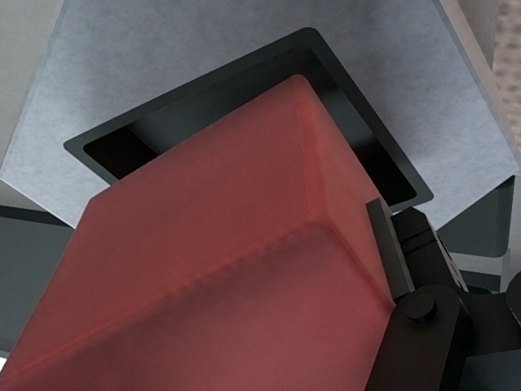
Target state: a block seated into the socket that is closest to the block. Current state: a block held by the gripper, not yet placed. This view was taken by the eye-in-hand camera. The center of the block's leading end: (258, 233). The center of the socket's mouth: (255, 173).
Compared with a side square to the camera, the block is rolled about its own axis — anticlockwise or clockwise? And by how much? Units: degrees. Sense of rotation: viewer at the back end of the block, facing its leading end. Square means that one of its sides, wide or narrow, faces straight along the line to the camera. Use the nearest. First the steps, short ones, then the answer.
Across its leading end, its midline runs from (158, 287) to (368, 173)
Square to the camera, that would run from (134, 231) to (383, 235)
So it's rolled about 33° anticlockwise
=> Anticlockwise, 33°
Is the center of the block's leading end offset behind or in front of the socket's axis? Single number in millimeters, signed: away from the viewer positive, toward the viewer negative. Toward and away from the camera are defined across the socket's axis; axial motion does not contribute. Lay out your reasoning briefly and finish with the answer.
Leading end at (258, 233), socket at (255, 173)
Gap along the axis ≈ 21.1 mm
Pushed straight in, it lands at (257, 174)
Its miss has a component of 1.3 px away from the viewer
Scale that way ≈ 2.0 px/mm
Offset = 1.3 / 2.0 = 0.6 mm
=> 0.6
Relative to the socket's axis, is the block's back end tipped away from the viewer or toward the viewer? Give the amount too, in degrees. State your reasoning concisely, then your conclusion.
If it were straight, the block would be seen about 58° from end-on
It's seen about 32° from end-on
Its back end leans 58 - 32 = 26° toward the viewer, so its leading end points away from the viewer
=> Toward, 26°
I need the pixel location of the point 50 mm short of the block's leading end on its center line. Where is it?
(256, 358)
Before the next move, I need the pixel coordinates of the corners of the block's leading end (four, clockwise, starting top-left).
(83, 199), (300, 68), (428, 266), (224, 365)
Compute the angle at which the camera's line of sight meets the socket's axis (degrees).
52°
